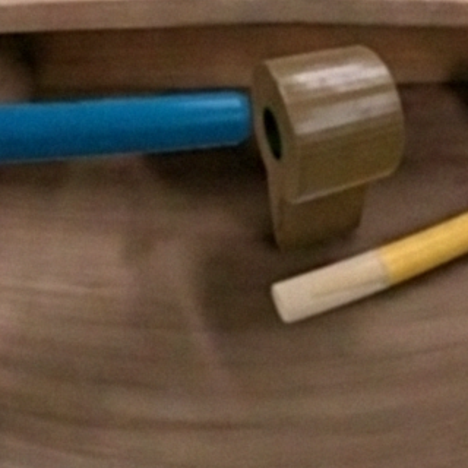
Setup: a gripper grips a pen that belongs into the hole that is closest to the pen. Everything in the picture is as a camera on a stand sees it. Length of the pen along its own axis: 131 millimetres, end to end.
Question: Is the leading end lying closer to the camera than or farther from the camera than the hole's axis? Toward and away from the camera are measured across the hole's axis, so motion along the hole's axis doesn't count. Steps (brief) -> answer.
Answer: Leading end at [246, 116], hole at [271, 133]
Gap along the axis ≈ 9.2 mm
Pushed straight in, it lands at [276, 110]
Its miss has a component of 9.1 px closer to the camera
Scale that way ≈ 0.84 px/mm
Offset = 9.1 / 0.84 = 10.8 mm
Final answer: Closer

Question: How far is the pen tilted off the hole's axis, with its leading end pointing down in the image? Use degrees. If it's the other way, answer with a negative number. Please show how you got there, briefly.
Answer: Leading end at [246, 116]
50 mm back along its center line: [74, 128]
If it were straight, that would be at [79, 149]
The difference has a component of 20.9 px up in the image
At about 3.73 px/mm, that's 20.9 / 3.73 = 5.6 mm
Its tail end leans asin(5.6 / 50) = 6° that way, so its leading end points down in the image
Final answer: 6

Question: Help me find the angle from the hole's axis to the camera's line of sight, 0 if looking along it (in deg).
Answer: 75

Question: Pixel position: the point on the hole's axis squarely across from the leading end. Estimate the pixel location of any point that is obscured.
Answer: [244, 139]
